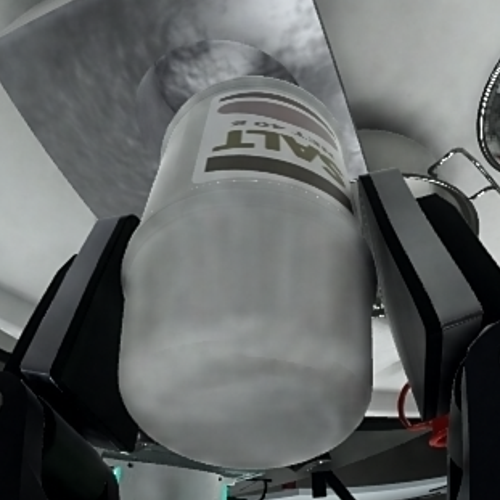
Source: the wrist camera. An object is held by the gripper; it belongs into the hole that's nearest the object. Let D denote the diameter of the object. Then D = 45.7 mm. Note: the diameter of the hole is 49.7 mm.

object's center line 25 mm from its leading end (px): (250, 219)
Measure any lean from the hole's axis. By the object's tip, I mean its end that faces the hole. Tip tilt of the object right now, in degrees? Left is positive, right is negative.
-2°
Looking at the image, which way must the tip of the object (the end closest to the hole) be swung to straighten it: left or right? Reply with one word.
left
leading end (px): (254, 166)
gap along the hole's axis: 20.7 mm
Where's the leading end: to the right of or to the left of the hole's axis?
right
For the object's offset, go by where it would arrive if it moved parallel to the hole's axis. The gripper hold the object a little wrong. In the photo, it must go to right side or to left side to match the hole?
Left side
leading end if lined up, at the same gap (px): (212, 167)
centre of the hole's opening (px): (219, 120)
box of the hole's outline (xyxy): [135, 40, 306, 183]
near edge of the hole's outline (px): (225, 40)
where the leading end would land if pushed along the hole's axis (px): (255, 119)
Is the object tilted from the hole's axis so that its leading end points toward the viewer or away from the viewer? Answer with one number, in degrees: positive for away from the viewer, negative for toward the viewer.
16
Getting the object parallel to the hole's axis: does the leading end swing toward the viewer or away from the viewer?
toward
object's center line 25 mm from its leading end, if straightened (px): (252, 245)
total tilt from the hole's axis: 16°
